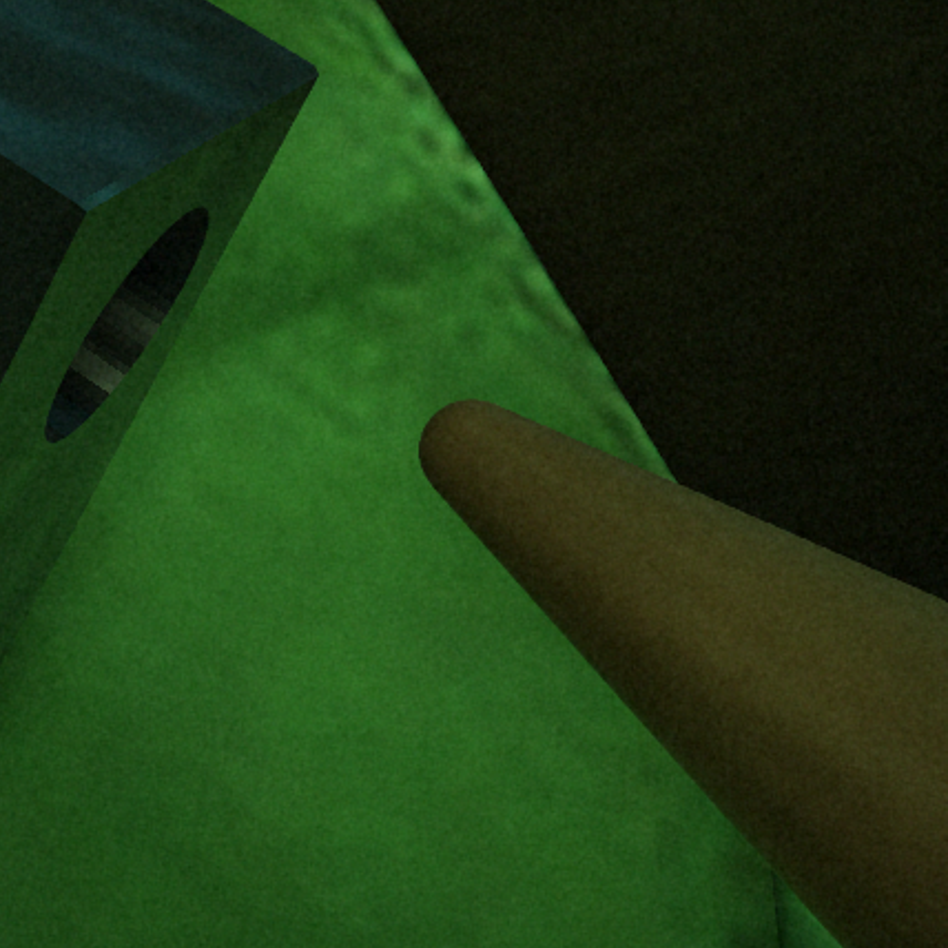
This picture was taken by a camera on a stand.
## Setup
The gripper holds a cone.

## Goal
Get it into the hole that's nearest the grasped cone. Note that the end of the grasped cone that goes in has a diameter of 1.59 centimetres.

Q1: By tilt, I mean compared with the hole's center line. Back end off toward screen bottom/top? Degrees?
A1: Toward screen bottom, 3°
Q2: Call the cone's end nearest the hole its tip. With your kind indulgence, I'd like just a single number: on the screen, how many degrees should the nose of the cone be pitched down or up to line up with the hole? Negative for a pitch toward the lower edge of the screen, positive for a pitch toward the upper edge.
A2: -3°
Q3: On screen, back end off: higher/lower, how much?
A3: Lower, 3°
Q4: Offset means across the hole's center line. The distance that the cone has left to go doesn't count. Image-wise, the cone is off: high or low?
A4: High
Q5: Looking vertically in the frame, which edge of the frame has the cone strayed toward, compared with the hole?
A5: The top edge
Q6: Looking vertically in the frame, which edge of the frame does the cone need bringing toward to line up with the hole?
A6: The bottom edge
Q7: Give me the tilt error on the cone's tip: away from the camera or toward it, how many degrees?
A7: Toward the camera, 6°
